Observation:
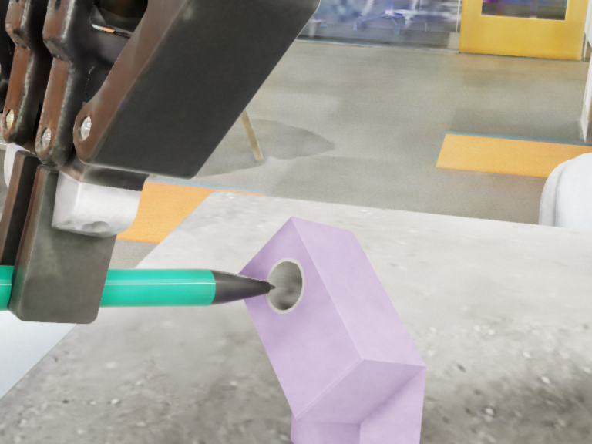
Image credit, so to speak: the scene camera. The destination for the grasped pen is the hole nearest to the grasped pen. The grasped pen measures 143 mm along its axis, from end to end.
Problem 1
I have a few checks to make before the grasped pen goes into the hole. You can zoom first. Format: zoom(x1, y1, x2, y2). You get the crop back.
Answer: zoom(170, 210, 320, 360)
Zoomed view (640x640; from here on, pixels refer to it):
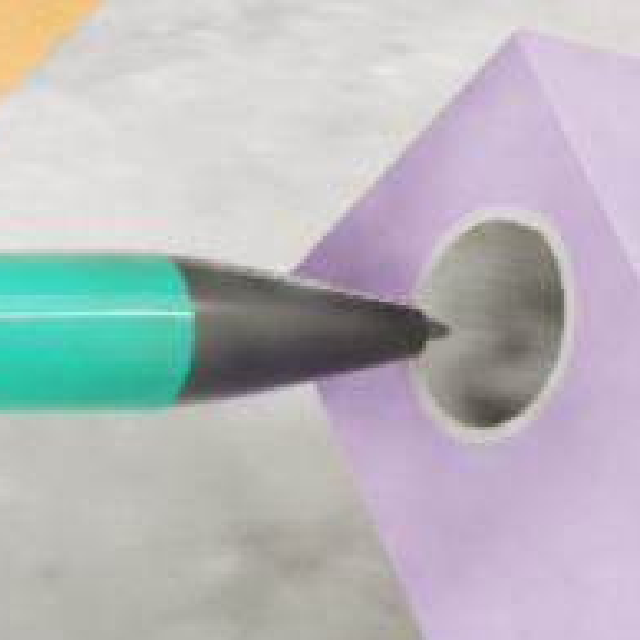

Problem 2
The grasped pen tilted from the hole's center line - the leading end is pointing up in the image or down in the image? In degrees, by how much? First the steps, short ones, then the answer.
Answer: Leading end at [446, 330]
20 mm back along its center line: [203, 331]
If it were straight, that would be at [229, 292]
The difference has a component of 42.9 px down in the image
At about 15.0 px/mm, that's 42.9 / 15.0 = 2.9 mm
Its tail end leans asin(2.9 / 20) = 8° that way, so its leading end points up in the image
=> Up, 8°

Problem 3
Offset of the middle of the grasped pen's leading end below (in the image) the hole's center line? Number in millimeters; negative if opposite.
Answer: 1.2

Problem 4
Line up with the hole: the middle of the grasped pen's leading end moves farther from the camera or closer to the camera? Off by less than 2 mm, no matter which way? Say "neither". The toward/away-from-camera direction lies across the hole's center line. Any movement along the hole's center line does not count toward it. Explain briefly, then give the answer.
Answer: Leading end at [446, 330], hole at [491, 321]
Gap along the axis ≈ 1.7 mm
Pushed straight in, it lands at [463, 333]
Its miss has a component of 25.0 px farther from the camera
Scale that way ≈ 9.88 px/mm
Offset = 25.0 / 9.88 = 2.5 mm
=> Closer

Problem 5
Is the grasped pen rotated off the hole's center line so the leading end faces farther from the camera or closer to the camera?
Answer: Closer

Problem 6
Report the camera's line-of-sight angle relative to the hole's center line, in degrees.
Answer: 46°

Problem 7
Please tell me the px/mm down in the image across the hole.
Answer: 14.3

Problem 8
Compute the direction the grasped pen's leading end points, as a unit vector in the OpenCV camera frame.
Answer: [0.80, 0.04, 0.60]
